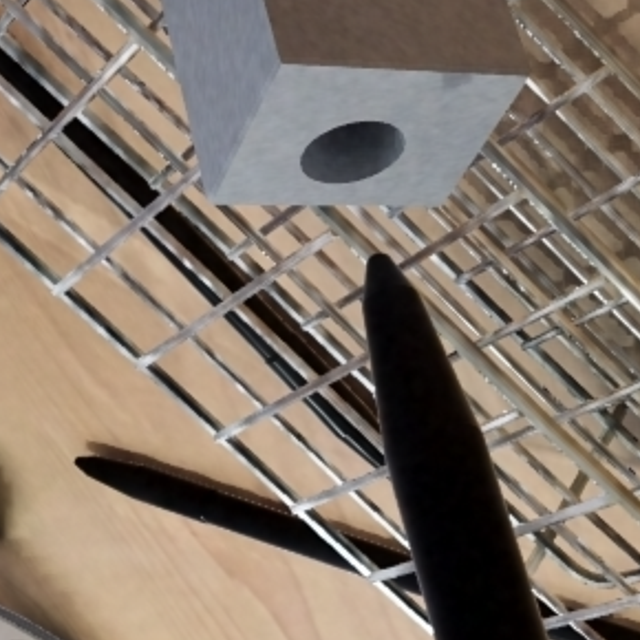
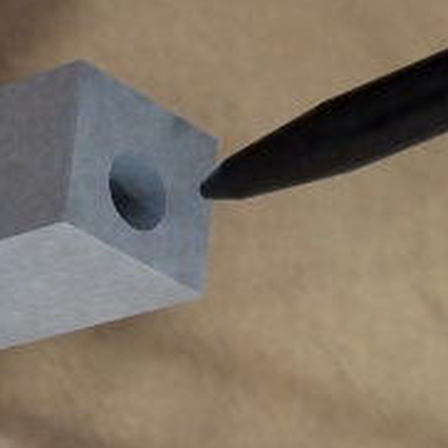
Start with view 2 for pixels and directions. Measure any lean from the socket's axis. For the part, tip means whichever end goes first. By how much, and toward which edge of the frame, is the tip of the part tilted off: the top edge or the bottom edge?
5° toward the bottom edge

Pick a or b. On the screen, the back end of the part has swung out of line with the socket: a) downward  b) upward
b

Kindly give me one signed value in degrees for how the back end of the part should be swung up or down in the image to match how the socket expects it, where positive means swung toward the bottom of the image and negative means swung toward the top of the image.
+5°

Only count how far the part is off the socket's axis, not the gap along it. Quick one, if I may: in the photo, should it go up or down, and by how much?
Up, 2.3 mm
